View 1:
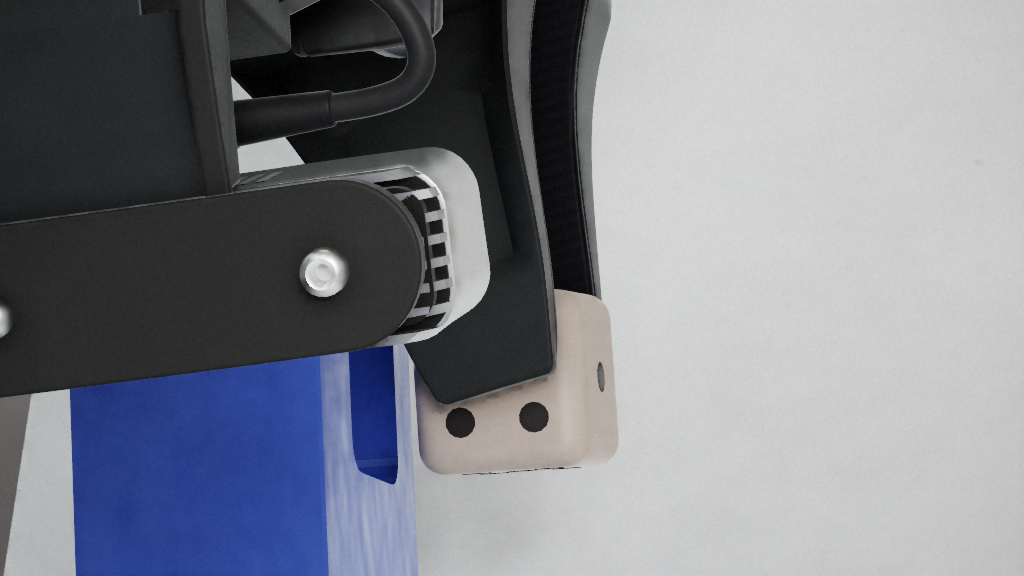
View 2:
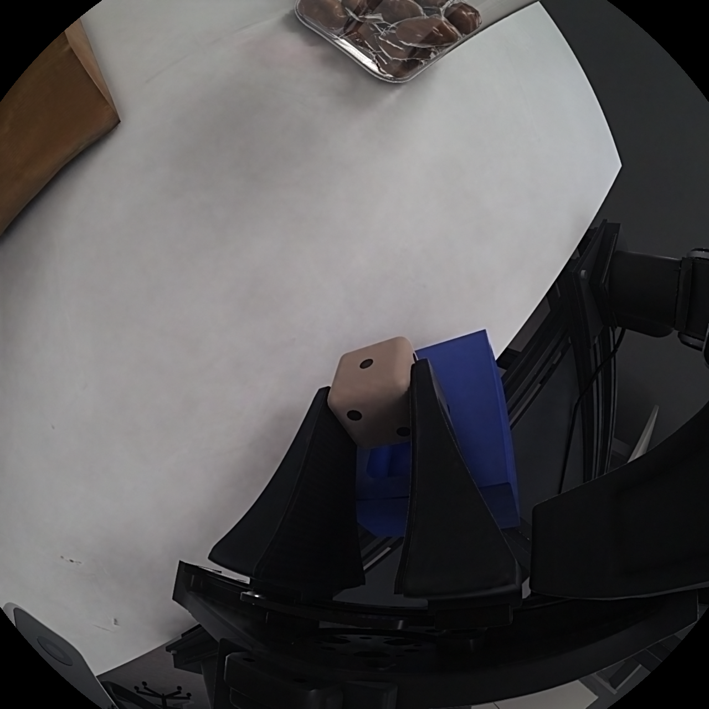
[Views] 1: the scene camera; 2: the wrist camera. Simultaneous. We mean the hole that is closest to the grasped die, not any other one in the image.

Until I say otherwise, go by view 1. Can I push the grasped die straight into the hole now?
Not yet. Swing the grasped die's back end 3 deg farther from the camera, pivoting on its leading end. Twist it 5 deg clockwise, as seen from its back end. Shift the grasped die 3 mm up in the image. Then push it straight in.

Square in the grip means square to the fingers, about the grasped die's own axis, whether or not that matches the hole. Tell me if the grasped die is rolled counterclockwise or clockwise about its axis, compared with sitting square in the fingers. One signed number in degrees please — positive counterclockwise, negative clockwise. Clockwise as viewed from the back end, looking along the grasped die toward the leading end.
2

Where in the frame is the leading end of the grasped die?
(431, 390)

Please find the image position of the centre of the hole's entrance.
(372, 377)

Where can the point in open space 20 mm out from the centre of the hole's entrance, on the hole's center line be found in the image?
(485, 368)

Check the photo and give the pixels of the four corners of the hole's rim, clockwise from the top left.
(344, 262), (390, 290), (399, 487), (353, 469)

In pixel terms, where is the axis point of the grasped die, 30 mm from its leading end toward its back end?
(600, 377)

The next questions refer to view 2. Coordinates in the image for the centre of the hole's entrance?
(408, 439)

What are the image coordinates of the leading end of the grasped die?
(397, 419)

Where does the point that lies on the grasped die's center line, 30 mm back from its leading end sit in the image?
(366, 363)

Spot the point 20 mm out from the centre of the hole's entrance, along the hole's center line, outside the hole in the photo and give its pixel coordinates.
(388, 408)

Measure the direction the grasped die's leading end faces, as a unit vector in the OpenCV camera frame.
[0.44, 0.77, 0.47]

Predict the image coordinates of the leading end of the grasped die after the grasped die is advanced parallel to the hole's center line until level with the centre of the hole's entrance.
(406, 434)

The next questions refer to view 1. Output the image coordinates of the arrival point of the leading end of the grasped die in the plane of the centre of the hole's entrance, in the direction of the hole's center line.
(375, 394)

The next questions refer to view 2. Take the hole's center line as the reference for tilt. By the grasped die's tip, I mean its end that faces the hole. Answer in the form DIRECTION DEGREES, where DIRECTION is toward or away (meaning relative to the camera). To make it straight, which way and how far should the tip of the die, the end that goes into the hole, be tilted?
toward 2

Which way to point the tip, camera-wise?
Toward the camera.
